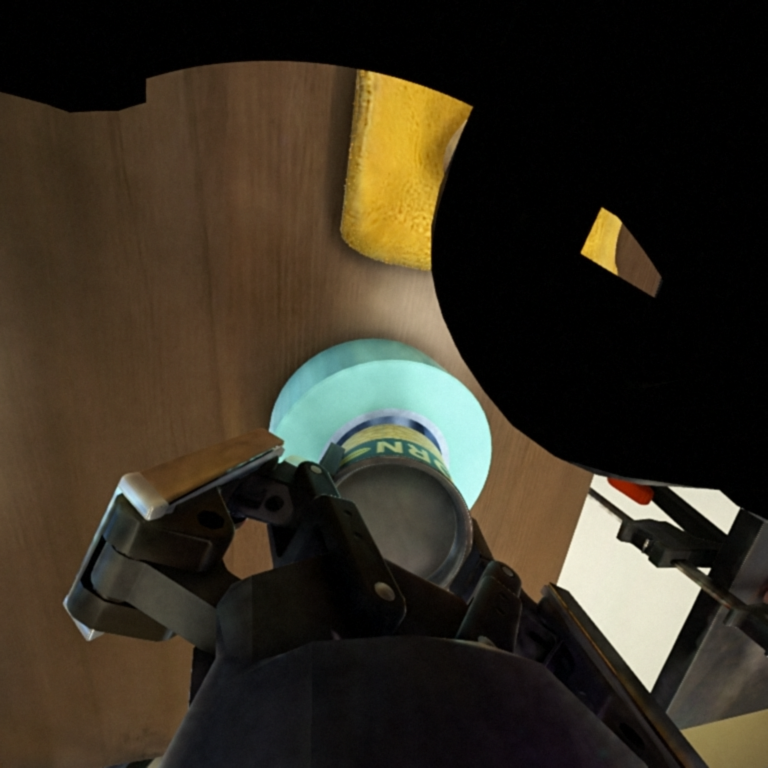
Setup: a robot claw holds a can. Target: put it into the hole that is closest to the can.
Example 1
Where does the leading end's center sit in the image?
(388, 481)

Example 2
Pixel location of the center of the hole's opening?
(385, 471)

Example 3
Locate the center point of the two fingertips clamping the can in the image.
(393, 493)

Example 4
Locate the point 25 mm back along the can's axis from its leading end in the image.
(388, 502)

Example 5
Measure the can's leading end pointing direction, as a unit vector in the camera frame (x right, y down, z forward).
[0.01, -0.14, 0.99]

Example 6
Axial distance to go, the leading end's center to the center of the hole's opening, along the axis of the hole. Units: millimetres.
10 mm

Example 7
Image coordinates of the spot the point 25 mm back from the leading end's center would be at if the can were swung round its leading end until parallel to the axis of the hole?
(400, 511)

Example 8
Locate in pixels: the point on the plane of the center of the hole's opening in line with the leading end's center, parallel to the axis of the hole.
(384, 471)

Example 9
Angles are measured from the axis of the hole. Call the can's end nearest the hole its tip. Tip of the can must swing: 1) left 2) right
1

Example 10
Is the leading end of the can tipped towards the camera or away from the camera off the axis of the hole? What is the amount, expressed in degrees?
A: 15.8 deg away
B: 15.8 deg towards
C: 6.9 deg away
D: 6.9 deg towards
A

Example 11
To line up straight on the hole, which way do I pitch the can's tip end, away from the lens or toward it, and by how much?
Toward the lens, 15.8°
